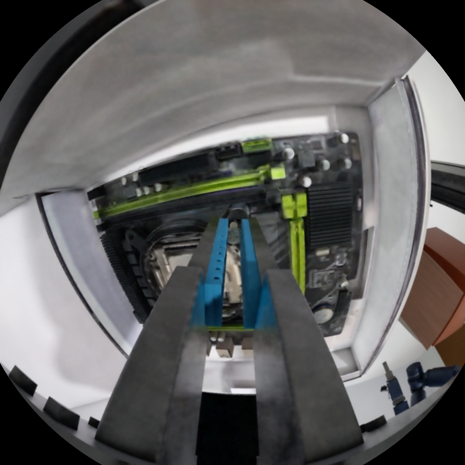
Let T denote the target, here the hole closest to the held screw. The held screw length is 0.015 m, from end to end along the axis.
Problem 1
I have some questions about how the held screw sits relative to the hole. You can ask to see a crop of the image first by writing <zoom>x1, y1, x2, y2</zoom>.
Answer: <zoom>190, 190, 290, 290</zoom>
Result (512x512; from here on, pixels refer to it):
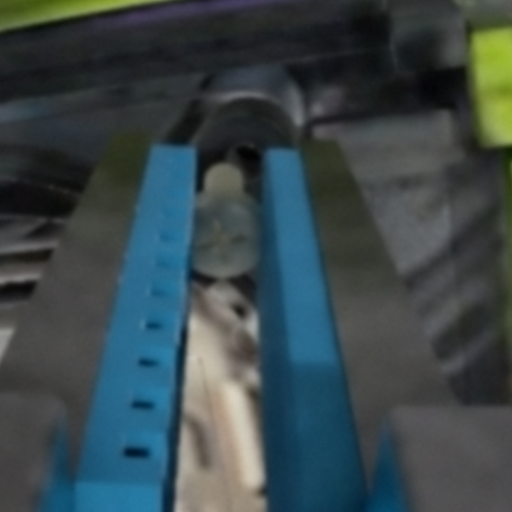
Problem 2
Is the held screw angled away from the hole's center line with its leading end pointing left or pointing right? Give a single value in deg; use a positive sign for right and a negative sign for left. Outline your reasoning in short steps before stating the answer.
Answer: Leading end at (223, 179)
10 mm back along its center line: (222, 218)
If it were straight, that would be at (210, 213)
The difference has a component of 13.0 px right
At about 10.4 px/mm, that's 13.0 / 10.4 = 1.2 mm
Its tail end leans asin(1.2 / 10) = 7° that way, so its leading end points left
Answer: -7
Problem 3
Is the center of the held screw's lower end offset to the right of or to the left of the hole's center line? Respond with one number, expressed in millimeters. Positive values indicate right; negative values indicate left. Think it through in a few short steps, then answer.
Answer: Leading end at (223, 179), hole at (245, 163)
Gap along the axis ≈ 5.8 mm
Pushed straight in, it lands at (230, 162)
Its miss has a component of 14.0 px left
Scale that way ≈ 8.96 px/mm
Offset = 14.0 / 8.96 = 1.6 mm
Answer: -1.6
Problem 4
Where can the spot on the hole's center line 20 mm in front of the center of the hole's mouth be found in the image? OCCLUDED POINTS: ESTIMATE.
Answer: (221, 231)
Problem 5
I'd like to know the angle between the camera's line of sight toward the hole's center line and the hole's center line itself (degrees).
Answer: 19
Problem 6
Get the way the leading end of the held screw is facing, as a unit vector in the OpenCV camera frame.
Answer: [0.02, -0.41, 0.91]
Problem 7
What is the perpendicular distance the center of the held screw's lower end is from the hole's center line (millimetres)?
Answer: 1.6
